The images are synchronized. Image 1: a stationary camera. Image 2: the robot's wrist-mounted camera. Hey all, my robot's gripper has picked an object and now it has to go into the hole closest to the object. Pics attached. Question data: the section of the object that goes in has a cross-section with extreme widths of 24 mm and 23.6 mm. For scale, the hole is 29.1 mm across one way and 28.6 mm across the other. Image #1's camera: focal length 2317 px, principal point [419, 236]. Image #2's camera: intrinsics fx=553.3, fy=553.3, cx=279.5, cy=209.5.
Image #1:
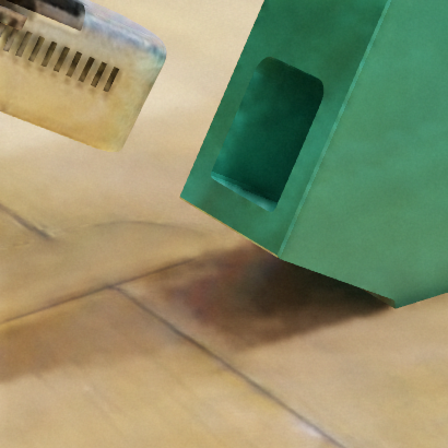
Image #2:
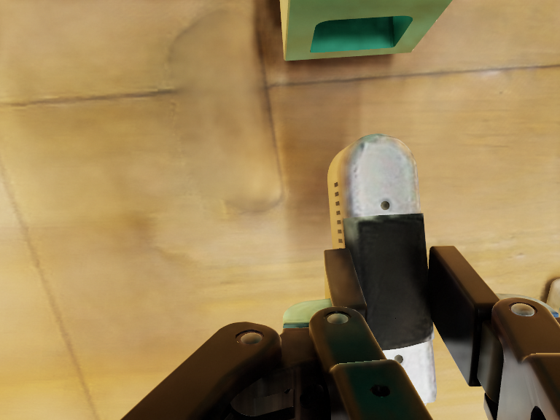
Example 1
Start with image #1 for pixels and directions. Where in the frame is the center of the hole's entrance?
[267, 131]
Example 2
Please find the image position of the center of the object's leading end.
[140, 94]
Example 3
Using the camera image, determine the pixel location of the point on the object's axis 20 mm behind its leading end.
[56, 60]
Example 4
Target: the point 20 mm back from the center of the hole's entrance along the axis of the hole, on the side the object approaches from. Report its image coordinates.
[190, 100]
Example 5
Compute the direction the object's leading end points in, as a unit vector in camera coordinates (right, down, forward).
[0.74, 0.29, 0.61]
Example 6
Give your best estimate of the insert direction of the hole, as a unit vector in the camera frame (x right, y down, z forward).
[0.75, 0.29, 0.60]
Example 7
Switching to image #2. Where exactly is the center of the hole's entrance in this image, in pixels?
[358, 35]
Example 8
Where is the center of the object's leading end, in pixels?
[367, 138]
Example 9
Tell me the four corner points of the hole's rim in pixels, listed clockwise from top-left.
[316, 21], [416, 14], [394, 47], [309, 53]
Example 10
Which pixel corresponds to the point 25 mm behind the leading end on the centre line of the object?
[374, 218]
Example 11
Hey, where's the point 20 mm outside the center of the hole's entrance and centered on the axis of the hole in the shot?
[363, 99]
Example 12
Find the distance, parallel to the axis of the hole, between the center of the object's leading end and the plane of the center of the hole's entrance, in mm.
31.8 mm
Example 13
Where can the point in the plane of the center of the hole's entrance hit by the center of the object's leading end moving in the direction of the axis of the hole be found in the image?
[360, 38]
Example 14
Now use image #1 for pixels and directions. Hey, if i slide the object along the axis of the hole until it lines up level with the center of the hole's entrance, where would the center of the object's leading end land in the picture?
[265, 143]
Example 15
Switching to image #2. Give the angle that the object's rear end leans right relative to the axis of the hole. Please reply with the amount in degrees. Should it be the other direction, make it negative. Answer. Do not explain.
1
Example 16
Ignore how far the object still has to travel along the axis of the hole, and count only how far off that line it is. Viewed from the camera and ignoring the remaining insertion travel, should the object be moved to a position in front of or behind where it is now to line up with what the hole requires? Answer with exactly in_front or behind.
in_front
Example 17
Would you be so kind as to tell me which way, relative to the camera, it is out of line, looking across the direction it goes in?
Away from the camera
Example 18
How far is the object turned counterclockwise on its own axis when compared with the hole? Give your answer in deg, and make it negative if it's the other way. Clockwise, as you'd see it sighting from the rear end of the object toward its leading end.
-5
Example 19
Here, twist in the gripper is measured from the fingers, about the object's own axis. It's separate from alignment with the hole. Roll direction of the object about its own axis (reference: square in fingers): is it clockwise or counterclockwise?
Clockwise
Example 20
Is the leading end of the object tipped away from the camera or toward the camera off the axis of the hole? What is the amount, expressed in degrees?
0°
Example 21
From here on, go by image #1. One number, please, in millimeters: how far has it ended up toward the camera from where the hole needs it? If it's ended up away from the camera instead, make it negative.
+0.8 mm
